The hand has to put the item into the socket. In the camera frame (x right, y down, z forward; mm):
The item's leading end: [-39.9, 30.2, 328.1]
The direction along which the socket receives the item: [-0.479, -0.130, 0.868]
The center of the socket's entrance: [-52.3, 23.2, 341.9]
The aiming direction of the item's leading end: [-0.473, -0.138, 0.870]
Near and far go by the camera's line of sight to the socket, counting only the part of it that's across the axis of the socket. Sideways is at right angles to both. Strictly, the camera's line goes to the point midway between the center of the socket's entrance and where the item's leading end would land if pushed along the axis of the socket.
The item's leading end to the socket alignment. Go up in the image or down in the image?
up
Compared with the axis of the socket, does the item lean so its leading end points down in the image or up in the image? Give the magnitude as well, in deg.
1° up
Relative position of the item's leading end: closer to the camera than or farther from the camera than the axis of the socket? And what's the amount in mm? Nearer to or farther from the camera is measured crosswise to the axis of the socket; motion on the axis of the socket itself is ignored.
6 mm farther
